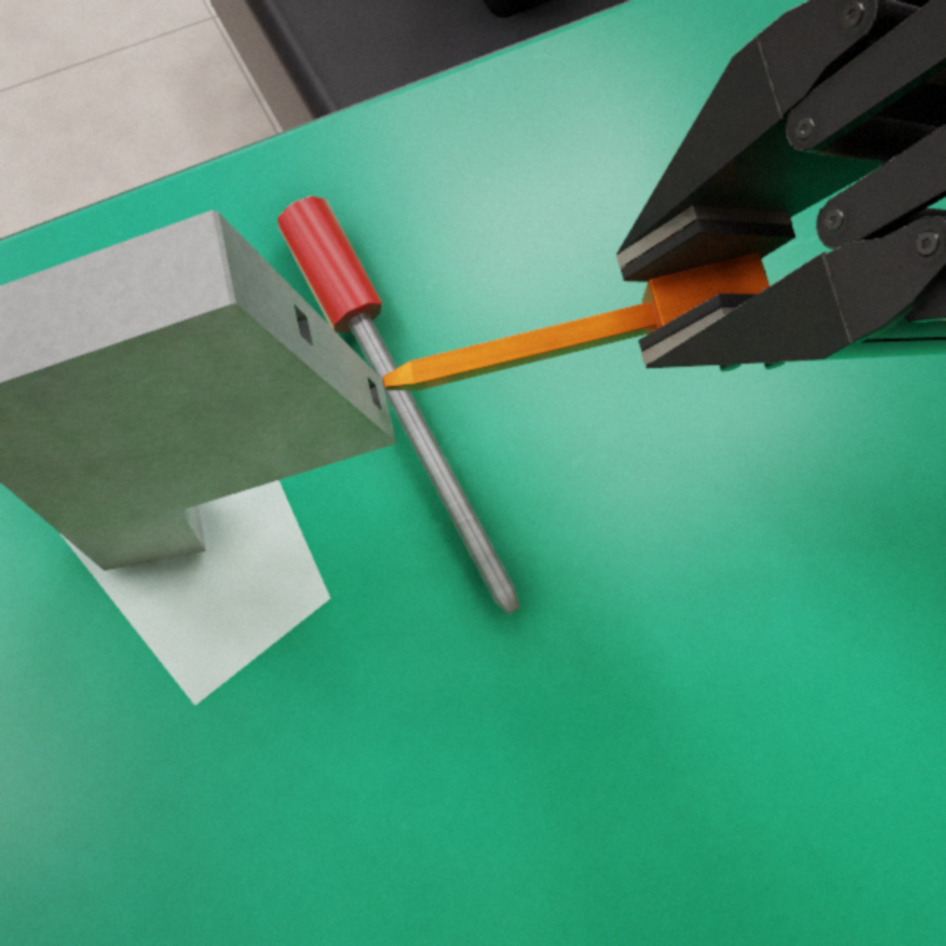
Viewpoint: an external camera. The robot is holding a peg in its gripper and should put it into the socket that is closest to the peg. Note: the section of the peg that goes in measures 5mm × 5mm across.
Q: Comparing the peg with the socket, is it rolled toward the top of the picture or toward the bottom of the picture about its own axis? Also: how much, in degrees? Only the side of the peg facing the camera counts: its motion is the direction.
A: down, 5°
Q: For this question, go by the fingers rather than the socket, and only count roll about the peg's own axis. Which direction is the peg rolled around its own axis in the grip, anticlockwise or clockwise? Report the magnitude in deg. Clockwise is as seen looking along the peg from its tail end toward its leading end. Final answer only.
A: anticlockwise, 1°
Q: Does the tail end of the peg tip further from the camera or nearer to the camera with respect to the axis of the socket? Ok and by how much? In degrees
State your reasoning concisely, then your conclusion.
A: If it were straight, the peg would be seen about 78° from end-on
It's seen about 86° from end-on
Its tail end leans 86 - 78 = 8° further from the camera, so its leading end points nearer to the camera
So: further, 8°
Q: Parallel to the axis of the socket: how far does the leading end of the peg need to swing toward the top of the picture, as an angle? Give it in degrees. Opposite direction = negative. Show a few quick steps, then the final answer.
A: Leading end at x=383, y=383
50 mm back along its center line: x=632, y=322
If it were straight, that would be at x=631, y=304
The difference has a component of 17.5 px toward the bottom of the picture
At about 5.24 px/mm, that's 17.5 / 5.24 = 3.3 mm
Its tail end leans asin(3.3 / 50) = 4° that way, so its leading end points toward the top of the picture
So: -4
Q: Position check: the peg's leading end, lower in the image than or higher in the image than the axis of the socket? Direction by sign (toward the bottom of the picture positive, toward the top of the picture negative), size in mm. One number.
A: -1.4
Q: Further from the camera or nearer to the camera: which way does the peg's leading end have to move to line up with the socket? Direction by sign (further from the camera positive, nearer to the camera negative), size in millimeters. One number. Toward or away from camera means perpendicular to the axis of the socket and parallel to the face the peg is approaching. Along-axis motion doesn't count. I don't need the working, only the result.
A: 1.5
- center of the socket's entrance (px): x=374, y=393
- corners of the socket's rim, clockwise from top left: x=366, y=376, x=375, y=384, x=382, y=411, x=373, y=402
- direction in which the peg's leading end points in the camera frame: [-0.97, 0.24, 0.01]
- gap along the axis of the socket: 2.8 mm
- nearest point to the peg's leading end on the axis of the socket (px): x=387, y=389
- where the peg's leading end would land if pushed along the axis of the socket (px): x=370, y=387
